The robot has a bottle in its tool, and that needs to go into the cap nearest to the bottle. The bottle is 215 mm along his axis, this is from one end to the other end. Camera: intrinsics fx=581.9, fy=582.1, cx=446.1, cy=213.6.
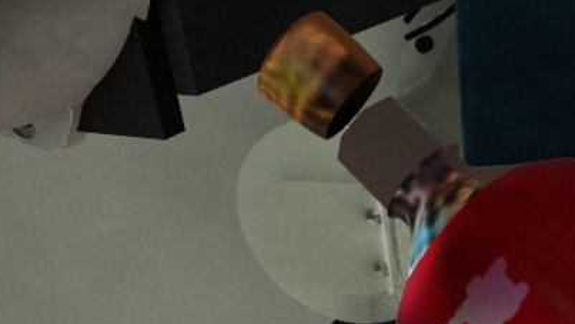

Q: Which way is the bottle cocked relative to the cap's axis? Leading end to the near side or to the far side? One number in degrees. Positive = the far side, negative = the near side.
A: 17
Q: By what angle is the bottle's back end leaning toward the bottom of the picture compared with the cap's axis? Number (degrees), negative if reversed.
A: 5
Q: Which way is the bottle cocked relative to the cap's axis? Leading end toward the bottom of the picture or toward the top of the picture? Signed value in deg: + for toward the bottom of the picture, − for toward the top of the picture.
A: -5
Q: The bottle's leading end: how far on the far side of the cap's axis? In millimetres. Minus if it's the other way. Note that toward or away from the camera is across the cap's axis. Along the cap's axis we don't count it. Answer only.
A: -9.5
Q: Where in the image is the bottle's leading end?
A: [370, 130]
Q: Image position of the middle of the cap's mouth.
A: [353, 104]
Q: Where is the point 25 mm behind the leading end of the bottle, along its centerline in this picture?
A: [430, 189]
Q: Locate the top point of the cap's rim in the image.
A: [381, 70]
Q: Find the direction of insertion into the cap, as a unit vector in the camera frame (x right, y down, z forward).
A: [-0.77, -0.63, -0.05]
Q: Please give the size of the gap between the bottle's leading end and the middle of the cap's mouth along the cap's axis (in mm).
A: 10.1 mm
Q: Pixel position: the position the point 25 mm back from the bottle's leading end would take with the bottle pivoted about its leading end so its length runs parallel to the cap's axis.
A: [438, 186]
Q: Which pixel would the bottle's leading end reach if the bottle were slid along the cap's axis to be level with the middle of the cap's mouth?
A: [342, 108]
